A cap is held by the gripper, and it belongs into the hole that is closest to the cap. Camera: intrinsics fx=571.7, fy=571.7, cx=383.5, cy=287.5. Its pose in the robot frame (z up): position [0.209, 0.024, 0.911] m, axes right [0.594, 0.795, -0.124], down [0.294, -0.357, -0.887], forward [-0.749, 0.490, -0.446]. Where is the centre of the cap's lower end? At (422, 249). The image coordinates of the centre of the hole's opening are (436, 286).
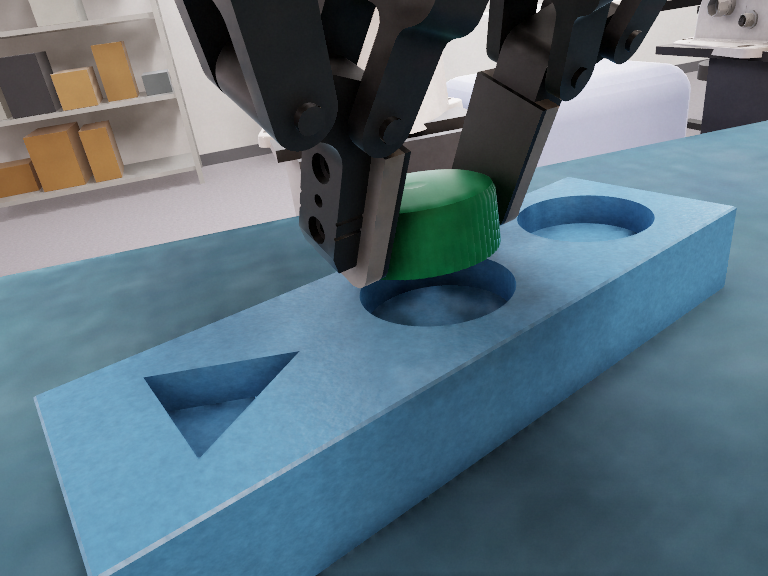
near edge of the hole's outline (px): (441, 325)
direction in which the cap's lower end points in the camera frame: [0.16, 0.91, 0.39]
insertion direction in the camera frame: [0.12, 0.89, 0.45]
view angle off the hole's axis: 63°
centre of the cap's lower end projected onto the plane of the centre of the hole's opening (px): (426, 281)

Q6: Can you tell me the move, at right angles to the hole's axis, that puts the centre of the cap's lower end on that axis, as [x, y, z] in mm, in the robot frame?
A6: [4.3, 0.1, 0.0]

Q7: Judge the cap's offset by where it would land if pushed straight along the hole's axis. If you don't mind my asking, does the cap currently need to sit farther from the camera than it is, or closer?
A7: closer

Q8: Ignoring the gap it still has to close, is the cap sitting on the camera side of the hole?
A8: No

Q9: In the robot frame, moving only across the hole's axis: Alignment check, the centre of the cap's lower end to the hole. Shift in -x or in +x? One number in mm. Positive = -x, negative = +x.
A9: -4.3

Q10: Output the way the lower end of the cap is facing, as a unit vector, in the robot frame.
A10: [0.07, -0.01, -1.00]

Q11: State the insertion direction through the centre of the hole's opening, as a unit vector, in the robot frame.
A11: [0.00, 0.00, -1.00]

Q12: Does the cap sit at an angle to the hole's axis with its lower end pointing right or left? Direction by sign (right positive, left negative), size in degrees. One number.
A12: +2

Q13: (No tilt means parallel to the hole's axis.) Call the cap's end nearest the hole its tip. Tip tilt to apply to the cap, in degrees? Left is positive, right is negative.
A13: +2°

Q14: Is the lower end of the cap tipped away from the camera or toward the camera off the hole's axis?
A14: toward

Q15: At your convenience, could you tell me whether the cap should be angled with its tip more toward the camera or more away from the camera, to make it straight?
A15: Away
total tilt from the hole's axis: 4°
